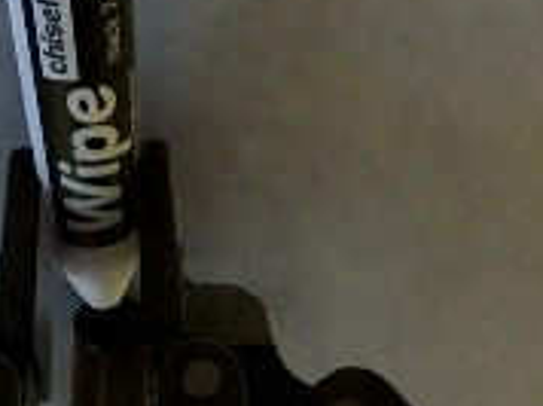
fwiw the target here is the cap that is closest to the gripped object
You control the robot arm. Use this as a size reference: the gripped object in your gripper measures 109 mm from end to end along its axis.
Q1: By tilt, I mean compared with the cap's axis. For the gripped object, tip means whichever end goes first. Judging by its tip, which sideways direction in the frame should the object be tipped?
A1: Left

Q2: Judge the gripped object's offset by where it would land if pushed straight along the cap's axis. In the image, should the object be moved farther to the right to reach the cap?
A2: Yes

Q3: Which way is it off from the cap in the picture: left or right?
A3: Left

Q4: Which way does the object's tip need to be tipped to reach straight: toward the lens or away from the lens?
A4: Toward the lens, by 15°.

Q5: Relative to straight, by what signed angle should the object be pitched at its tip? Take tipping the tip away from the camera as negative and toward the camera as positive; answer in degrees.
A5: +15°

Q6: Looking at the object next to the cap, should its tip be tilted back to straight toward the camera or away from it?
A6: Its tip should be tilted back toward the camera.
